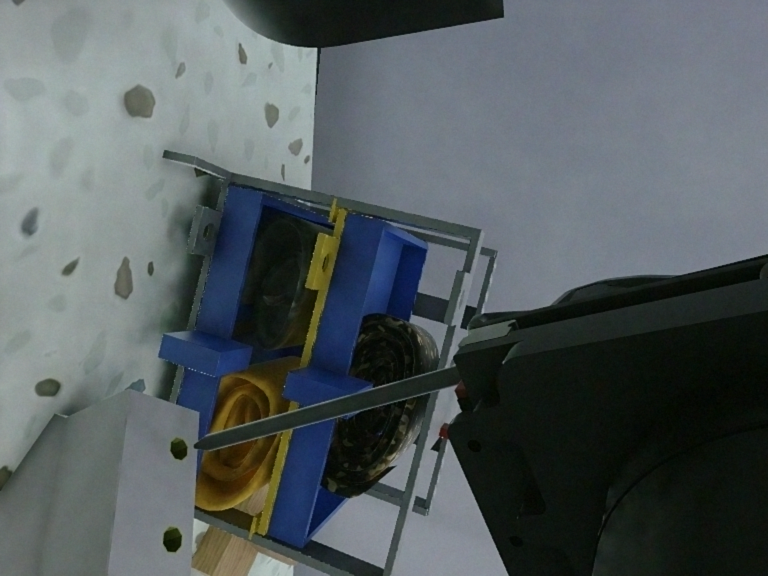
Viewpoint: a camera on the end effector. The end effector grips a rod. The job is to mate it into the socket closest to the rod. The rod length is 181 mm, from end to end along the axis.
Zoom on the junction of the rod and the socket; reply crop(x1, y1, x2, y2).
crop(160, 390, 280, 510)
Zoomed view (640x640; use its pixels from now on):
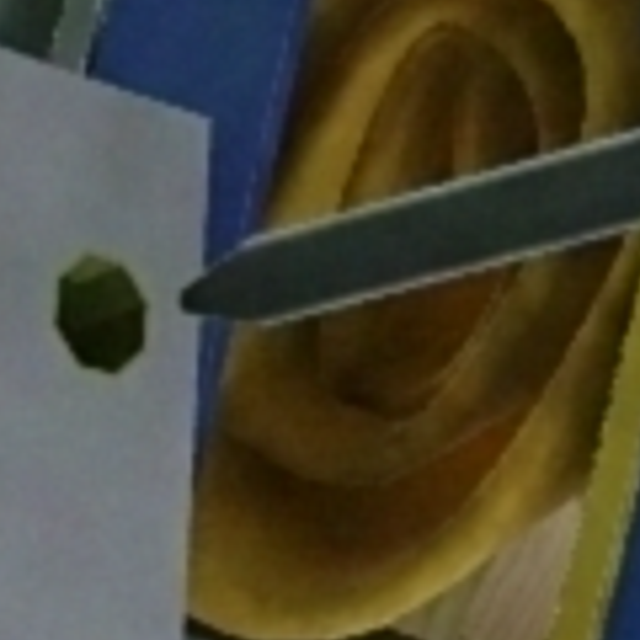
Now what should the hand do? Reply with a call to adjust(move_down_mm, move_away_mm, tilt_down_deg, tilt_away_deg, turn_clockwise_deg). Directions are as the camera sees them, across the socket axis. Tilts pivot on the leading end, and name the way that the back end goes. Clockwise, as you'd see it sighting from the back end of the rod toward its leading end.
adjust(-1.4, 3.5, -4, 0, 0)
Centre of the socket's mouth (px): (101,314)
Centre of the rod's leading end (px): (186,301)
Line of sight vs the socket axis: 45°
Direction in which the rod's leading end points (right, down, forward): [-0.87, 0.31, 0.38]
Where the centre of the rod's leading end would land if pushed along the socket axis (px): (74,344)
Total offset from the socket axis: 3.8 mm
